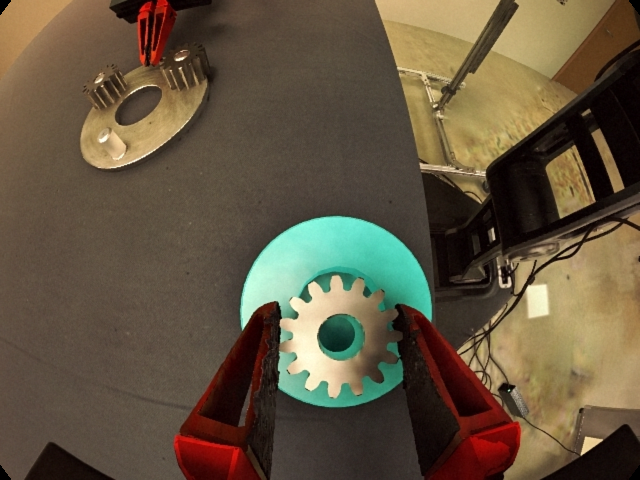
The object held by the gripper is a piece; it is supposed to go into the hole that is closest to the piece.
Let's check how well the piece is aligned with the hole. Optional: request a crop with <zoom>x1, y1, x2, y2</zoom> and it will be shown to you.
<zoom>180, 190, 440, 450</zoom>
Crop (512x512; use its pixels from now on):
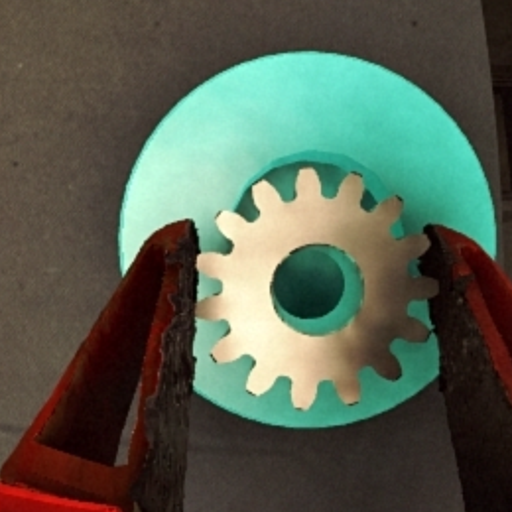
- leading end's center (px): (308, 284)
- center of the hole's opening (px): (317, 238)
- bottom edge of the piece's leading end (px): (309, 380)
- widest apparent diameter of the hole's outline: 176 px
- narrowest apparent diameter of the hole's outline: 174 px
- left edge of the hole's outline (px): (226, 237)
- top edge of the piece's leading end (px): (308, 187)
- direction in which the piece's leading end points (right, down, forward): [0.00, 0.31, 0.95]
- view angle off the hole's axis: 9°
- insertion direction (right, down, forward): [-0.08, 0.28, 0.96]
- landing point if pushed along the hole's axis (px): (299, 280)

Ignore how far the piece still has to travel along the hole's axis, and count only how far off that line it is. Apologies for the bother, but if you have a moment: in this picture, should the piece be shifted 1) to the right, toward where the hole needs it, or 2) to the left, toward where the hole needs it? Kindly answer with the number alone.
1

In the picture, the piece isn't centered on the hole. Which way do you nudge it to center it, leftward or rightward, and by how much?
Rightward, 4.4 mm

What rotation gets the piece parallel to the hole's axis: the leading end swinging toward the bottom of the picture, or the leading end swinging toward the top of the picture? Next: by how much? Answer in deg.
1° up

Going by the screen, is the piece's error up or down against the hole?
The error is down on the screen.

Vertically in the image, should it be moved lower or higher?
Higher
